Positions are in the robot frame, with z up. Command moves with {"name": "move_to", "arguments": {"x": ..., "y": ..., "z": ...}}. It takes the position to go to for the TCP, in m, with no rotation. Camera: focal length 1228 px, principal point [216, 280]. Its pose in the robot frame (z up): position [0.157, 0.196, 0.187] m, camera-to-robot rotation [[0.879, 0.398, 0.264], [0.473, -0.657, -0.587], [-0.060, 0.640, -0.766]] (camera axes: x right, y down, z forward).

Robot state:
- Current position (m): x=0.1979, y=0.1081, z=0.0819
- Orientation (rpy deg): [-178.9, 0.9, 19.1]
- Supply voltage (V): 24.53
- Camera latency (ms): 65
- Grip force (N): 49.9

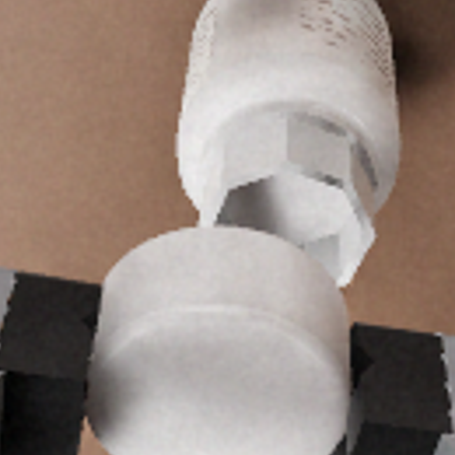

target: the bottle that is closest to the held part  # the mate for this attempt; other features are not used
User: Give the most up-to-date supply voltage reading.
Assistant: 24.53 V
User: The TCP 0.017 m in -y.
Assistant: {"name": "move_to", "arguments": {"x": 0.1979, "y": 0.0911, "z": 0.0819}}
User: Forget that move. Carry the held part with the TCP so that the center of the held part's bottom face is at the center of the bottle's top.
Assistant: {"name": "move_to", "arguments": {"x": 0.2079, "y": 0.1052, "z": 0.0555}}
